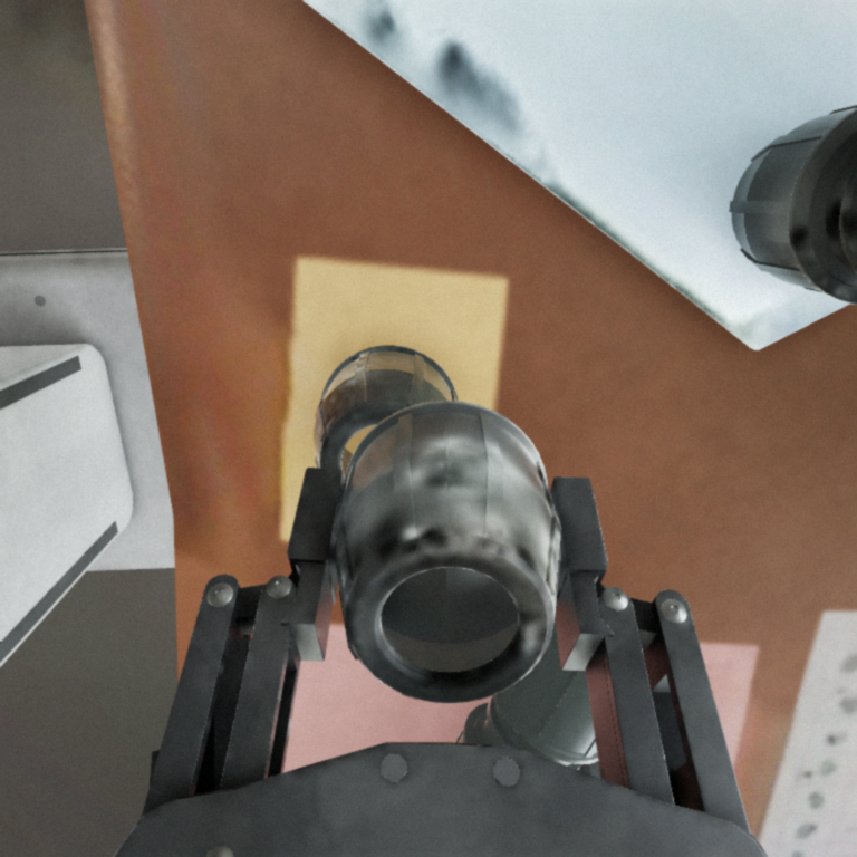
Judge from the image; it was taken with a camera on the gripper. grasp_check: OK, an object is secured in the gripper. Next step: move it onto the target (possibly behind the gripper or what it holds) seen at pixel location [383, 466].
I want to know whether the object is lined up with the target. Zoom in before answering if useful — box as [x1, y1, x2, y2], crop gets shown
[190, 320, 570, 700]
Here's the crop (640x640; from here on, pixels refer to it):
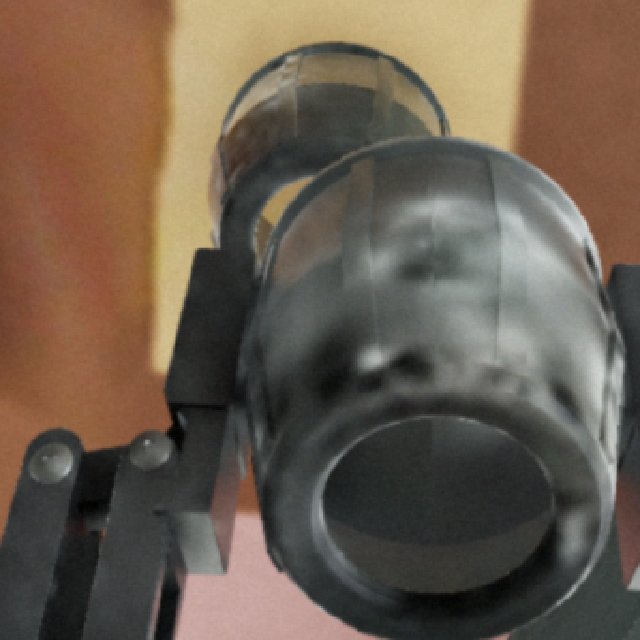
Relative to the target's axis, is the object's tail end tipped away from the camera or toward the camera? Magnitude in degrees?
3° away
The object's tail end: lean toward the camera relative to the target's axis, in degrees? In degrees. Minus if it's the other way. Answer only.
-3
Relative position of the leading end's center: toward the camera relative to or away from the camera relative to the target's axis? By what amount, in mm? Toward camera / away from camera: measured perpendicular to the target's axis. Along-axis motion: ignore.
3.2 mm toward
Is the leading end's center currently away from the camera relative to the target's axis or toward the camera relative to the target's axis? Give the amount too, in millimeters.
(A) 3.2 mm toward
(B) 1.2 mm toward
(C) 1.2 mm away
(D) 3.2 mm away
A
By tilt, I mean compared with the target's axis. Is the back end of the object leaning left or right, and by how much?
Left, 2°
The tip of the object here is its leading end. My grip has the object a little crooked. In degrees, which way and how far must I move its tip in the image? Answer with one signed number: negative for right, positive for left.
2°
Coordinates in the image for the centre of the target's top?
(326, 246)
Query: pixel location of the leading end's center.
(430, 293)
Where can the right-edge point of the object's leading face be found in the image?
(600, 297)
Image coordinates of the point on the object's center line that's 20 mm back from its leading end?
(432, 374)
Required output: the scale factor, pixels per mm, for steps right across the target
6.3
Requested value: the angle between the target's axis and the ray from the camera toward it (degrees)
23
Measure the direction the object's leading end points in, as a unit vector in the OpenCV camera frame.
[0.01, -0.38, 0.92]
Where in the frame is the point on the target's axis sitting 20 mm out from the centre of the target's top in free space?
(319, 302)
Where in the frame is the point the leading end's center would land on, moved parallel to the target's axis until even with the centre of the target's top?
(423, 228)
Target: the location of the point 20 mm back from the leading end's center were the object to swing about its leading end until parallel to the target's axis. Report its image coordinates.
(437, 366)
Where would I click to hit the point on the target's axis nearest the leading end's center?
(318, 313)
